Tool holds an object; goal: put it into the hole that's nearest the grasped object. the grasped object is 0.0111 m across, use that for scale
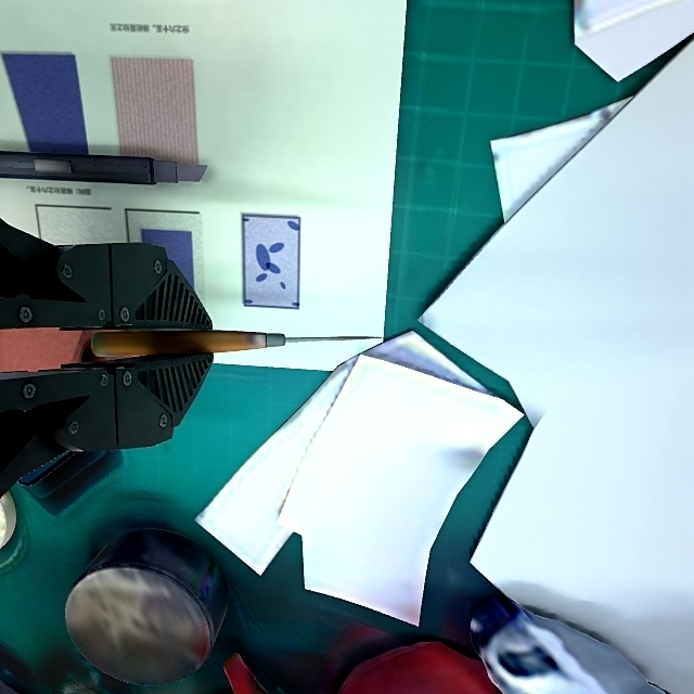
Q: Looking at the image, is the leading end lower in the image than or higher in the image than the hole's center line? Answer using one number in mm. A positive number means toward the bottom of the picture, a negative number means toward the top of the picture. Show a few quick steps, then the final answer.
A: Leading end at (95, 344), hole at (93, 359)
Gap along the axis ≈ 3.1 mm
Pushed straight in, it lands at (89, 344)
Its miss has a component of 15.3 px toward the top of the picture
Scale that way ≈ 2.19 px/mm
Offset = 15.3 / 2.19 = 7.0 mm
Answer: -7.0
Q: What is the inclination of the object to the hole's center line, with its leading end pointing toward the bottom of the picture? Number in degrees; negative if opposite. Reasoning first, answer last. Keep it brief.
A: Leading end at (95, 344)
50 mm back along its center line: (207, 341)
If it were straight, that would be at (203, 349)
The difference has a component of 8.3 px toward the top of the picture
At about 2.21 px/mm, that's 8.3 / 2.21 = 3.8 mm
Its back end leans asin(3.8 / 50) = 4° that way, so its leading end points toward the bottom of the picture
Answer: +4
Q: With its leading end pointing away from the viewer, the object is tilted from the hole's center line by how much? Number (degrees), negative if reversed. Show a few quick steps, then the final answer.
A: Leading end at (95, 344)
50 mm back along its center line: (207, 341)
If it were straight, that would be at (203, 349)
The difference has a component of 4.5 px away from the viewer
At about 0.82 px/mm, that's 4.5 / 0.82 = 5.5 mm
Its back end leans asin(5.5 / 50) = 6° that way, so its leading end points toward the viewer
Answer: -6
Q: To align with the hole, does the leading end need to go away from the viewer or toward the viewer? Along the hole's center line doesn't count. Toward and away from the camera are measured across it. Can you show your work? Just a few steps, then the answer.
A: Leading end at (95, 344), hole at (93, 359)
Gap along the axis ≈ 3.1 mm
Pushed straight in, it lands at (89, 344)
Its miss has a component of 5.0 px toward the viewer
Scale that way ≈ 1.36 px/mm
Offset = 5.0 / 1.36 = 3.7 mm
Answer: Away
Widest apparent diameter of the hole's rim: 36 px
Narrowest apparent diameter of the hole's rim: 22 px
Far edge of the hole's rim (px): (104, 359)
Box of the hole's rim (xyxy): [81, 341, 103, 377]
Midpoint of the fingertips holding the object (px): (183, 342)
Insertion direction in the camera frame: [-1.00, -0.05, 0.06]
